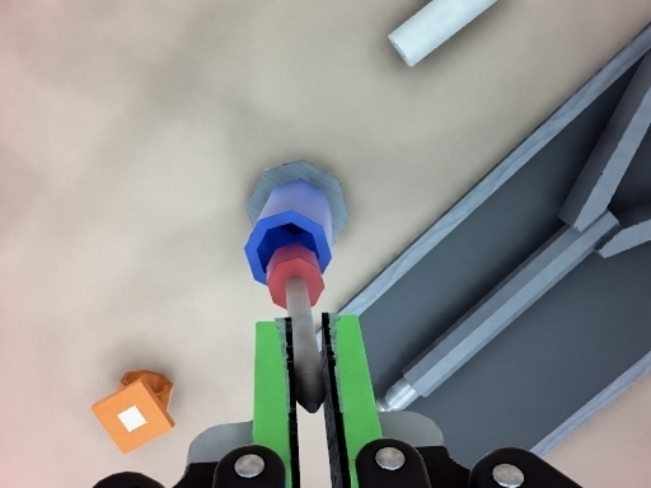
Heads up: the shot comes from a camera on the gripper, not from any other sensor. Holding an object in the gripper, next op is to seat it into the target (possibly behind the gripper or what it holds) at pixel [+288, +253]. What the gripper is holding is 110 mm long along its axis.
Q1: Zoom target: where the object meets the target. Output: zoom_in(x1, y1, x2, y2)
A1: zoom_in(230, 170, 410, 350)
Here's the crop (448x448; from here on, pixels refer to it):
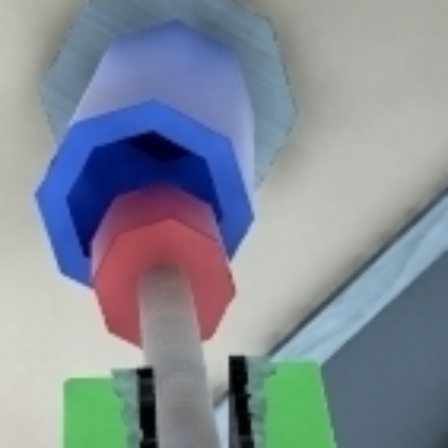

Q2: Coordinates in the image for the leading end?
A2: (158, 246)

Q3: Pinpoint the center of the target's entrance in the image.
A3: (144, 207)

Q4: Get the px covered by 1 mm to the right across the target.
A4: 6.8

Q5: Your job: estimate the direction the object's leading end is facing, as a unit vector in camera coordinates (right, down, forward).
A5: [-0.08, -0.22, 0.97]

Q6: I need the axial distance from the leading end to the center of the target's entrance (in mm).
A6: 4 mm

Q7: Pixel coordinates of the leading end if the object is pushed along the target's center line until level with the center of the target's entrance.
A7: (159, 239)

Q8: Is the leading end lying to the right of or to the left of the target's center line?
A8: right

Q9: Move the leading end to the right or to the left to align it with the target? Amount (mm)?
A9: left, 3 mm

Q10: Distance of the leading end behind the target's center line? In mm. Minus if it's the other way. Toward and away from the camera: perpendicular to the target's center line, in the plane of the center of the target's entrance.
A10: 4

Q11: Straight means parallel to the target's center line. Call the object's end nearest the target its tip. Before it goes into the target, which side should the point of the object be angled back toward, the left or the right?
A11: It should be angled back toward the right.

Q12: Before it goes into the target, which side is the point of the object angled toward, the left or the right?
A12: It's angled toward the left.

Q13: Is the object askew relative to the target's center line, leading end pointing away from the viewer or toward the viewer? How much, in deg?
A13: away, 2 degrees

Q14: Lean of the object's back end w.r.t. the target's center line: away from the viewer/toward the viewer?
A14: toward
